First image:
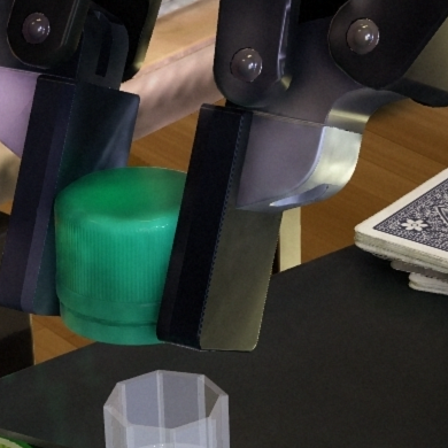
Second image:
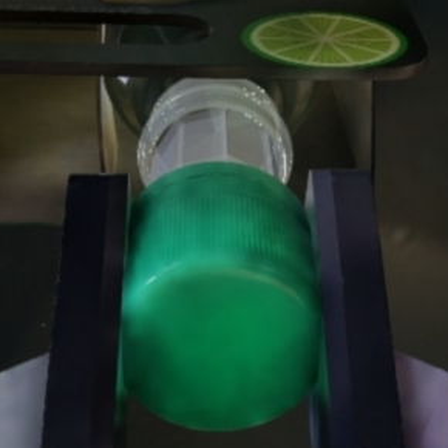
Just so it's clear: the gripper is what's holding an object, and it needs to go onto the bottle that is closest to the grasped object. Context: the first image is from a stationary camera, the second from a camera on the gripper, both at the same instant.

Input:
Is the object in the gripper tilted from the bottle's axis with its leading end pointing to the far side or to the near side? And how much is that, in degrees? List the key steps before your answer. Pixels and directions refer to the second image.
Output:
If it were straight, the object would be seen about 31° from end-on
It's seen about 35° from end-on
Its rear end leans 35 - 31 = 4° to the far side, so its leading end points to the near side
=> 4° to the near side
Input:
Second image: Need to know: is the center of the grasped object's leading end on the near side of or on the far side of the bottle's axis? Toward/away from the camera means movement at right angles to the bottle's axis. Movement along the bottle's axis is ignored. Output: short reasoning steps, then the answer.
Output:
The second image: leading end at (216, 244), bottle at (215, 215)
The first image: leading end at (138, 312), bottle at (166, 401)
Let g be the gap along the axis, d the offset away from the second image's camera, and s the offset to the right in the second image
s ≈ -0.1 mm
In the second image it looks 3.6 mm out along the axis: 0.49 g + 0.87 d = 3.6
In the first image it looks 14.5 mm out along the axis: 0.86 g + 0.44 d + 0.26 s = 14.5
Solving: g = 20.8 mm, d = -7.6 mm
=> Near side
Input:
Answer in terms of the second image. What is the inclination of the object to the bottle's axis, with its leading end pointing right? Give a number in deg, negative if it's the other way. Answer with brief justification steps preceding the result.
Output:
Leading end at (216, 244)
20 mm back along its center line: (221, 346)
If it were straight, that would be at (217, 336)
The difference has a component of 4.0 px right
At about 8.78 px/mm, that's 4.0 / 8.78 = 0.5 mm
Its rear end leans asin(0.5 / 20) = 1° that way, so its leading end points left
=> -1
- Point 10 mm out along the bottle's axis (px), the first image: (163, 349)
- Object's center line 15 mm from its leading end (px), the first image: (135, 226)
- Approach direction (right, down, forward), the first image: [0.05, 0.87, 0.48]
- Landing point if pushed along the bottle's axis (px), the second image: (214, 170)
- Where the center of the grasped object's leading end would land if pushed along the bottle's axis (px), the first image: (144, 422)
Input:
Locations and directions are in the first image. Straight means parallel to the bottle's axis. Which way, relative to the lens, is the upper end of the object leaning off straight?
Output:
Away from the lens
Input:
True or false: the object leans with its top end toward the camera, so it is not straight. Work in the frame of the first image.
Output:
False
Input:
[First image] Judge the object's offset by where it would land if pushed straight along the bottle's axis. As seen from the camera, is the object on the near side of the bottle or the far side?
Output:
near
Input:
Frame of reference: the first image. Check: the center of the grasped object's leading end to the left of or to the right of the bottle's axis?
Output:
Left
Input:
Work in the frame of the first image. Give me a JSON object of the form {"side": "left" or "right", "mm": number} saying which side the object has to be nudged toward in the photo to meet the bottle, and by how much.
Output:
{"side": "right", "mm": 3.8}
